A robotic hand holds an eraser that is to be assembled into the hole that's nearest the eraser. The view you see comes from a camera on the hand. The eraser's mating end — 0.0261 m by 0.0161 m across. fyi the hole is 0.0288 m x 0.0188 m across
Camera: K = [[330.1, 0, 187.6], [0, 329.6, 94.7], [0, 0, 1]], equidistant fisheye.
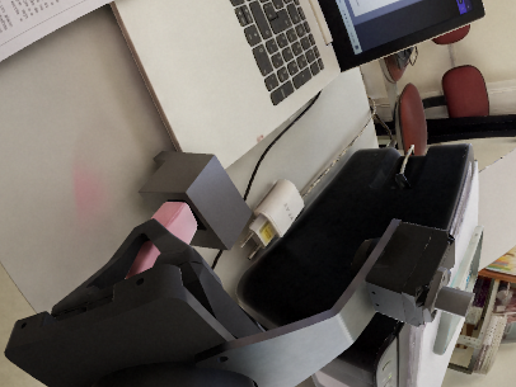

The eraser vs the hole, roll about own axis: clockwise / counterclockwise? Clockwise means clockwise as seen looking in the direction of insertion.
clockwise

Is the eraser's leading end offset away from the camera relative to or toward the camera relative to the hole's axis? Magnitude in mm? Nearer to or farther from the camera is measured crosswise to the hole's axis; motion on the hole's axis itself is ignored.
8.0 mm toward

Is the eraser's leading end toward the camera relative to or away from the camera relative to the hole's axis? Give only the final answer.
toward

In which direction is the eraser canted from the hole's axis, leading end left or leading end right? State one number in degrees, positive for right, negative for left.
-4.5

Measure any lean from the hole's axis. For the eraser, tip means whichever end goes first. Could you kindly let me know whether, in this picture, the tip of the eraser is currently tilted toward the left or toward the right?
The tip is tilted toward the left.

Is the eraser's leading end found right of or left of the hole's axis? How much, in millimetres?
3.5 mm left

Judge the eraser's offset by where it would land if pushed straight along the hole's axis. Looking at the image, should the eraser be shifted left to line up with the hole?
No

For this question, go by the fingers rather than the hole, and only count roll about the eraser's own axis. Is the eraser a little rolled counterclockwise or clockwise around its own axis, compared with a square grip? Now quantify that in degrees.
9.7 deg clockwise

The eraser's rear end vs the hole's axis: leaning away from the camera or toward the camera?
toward

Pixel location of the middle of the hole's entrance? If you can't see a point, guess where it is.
[187, 215]

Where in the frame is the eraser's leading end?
[182, 211]

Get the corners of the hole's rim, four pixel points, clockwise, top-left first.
[165, 199], [185, 199], [208, 230], [188, 228]

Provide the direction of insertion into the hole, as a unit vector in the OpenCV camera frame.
[0.53, -0.52, 0.67]

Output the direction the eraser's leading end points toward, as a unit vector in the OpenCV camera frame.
[0.43, -0.47, 0.77]

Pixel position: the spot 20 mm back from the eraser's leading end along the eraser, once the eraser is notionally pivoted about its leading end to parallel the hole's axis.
[164, 235]

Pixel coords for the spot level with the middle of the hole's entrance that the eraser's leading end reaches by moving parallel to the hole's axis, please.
[186, 207]
